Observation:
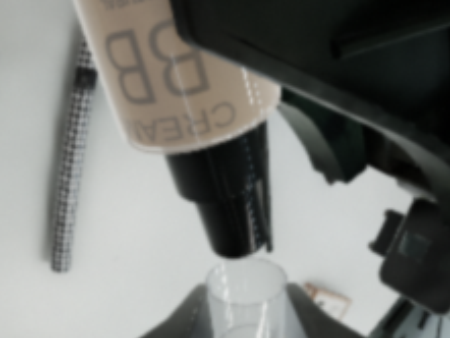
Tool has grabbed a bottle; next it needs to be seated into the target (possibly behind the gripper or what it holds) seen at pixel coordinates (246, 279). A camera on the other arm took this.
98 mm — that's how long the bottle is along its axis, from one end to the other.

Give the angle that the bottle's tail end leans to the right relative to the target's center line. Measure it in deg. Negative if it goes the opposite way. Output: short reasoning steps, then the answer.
Leading end at x=239, y=240
50 mm back along its center line: x=186, y=64
If it were straight, that would be at x=231, y=51
The difference has a component of 43.3 px to the left
At about 4.49 px/mm, that's 43.3 / 4.49 = 9.6 mm
Its tail end leans asin(9.6 / 50) = 11° that way, so its leading end points to the right
=> -11
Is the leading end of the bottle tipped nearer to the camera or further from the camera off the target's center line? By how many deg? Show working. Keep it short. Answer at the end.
If it were straight, the bottle would be seen about 59° from end-on
It's seen about 52° from end-on
Its tail end leans 59 - 52 = 7° nearer to the camera, so its leading end points further from the camera
=> 7° further
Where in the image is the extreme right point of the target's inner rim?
x=285, y=277
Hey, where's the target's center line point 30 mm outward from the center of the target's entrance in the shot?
x=241, y=179
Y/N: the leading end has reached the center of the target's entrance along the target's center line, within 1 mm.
no
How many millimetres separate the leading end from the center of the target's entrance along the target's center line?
11.0 mm
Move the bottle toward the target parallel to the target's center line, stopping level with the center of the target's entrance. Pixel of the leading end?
x=241, y=273
